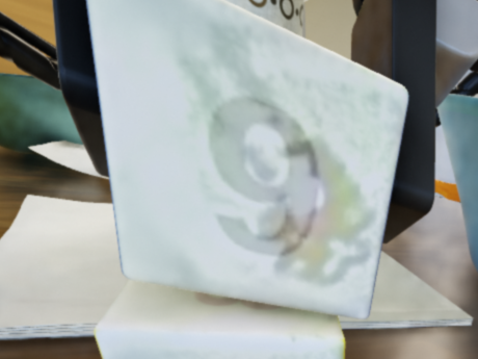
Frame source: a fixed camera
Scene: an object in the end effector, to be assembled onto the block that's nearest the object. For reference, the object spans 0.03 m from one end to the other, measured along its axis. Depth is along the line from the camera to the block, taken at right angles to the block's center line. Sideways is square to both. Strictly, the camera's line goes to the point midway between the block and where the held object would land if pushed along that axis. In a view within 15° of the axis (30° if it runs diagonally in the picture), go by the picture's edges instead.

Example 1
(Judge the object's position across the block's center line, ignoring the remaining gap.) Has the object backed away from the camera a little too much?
Yes

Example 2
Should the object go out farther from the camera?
No

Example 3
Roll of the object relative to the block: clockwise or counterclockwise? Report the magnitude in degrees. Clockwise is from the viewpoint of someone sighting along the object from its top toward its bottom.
clockwise, 1°

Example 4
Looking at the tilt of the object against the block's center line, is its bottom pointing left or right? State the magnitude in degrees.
left, 7°

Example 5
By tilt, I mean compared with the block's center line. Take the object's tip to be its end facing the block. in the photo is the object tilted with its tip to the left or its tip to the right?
left

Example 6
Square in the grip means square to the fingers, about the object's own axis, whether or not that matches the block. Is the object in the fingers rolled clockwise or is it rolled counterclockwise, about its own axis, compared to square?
clockwise

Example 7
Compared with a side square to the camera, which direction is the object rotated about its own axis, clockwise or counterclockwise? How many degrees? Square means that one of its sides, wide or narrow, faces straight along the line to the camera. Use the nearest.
0°

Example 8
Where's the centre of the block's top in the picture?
(237, 294)

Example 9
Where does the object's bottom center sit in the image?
(263, 272)

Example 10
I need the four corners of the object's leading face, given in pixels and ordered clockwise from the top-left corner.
(167, 225), (346, 266), (369, 324), (119, 281)

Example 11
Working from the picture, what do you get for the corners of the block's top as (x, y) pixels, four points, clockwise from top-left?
(140, 255), (326, 273), (346, 338), (85, 330)

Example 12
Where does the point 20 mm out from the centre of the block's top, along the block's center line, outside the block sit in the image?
(216, 144)

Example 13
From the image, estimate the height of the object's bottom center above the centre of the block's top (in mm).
3 mm

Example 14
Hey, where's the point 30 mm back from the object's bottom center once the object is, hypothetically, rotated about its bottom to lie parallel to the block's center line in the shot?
(239, 27)
